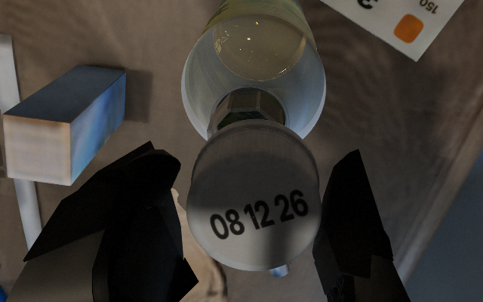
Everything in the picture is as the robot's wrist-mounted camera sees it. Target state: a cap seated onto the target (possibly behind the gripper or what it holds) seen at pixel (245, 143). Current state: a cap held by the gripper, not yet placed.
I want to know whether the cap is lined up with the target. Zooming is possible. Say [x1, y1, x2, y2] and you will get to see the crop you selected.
[110, 32, 380, 302]
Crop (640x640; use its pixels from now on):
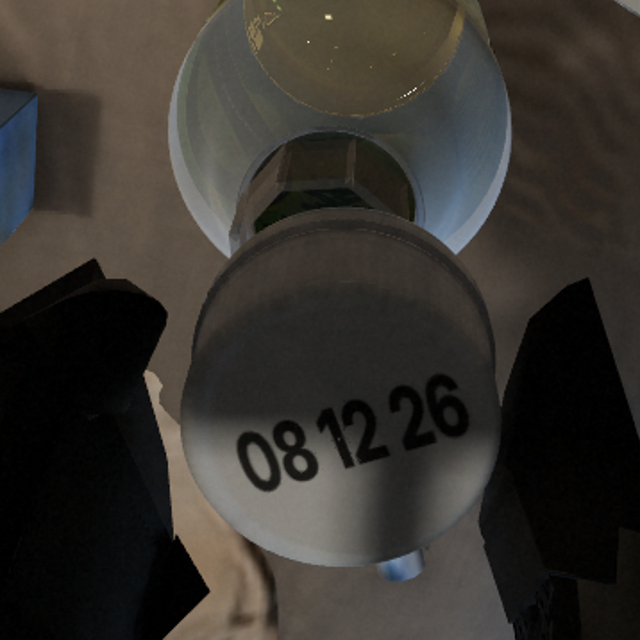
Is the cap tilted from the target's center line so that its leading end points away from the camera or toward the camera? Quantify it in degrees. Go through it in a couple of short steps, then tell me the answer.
If it were straight, the cap would be seen about 28° from end-on
It's seen about 25° from end-on
Its back end leans 28 - 25 = 3° toward the camera, so its leading end points away from the camera
Final answer: Away, 3 degrees
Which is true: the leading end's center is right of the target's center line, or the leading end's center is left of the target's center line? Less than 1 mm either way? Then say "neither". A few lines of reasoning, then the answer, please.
Leading end at (344, 343), target at (321, 265)
Gap along the axis ≈ 32.8 mm
Pushed straight on, it lands at (350, 229)
Its miss has a component of 26.7 px right
Scale that way ≈ 7.25 px/mm
Offset = 26.7 / 7.25 = 3.7 mm
Final answer: Right
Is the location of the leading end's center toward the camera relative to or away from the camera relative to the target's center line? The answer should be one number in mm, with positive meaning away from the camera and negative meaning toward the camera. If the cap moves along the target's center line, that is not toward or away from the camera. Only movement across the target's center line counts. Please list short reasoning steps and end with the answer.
Leading end at (344, 343), target at (321, 265)
Gap along the axis ≈ 32.8 mm
Pushed straight on, it lands at (350, 229)
Its miss has a component of 38.1 px toward the camera
Scale that way ≈ 6.66 px/mm
Offset = 38.1 / 6.66 = 5.7 mm
Final answer: -5.7
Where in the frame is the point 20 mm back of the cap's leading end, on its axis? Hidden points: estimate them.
(339, 432)
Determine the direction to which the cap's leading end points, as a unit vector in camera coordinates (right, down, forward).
[0.05, -0.37, 0.93]
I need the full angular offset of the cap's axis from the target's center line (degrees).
3 degrees
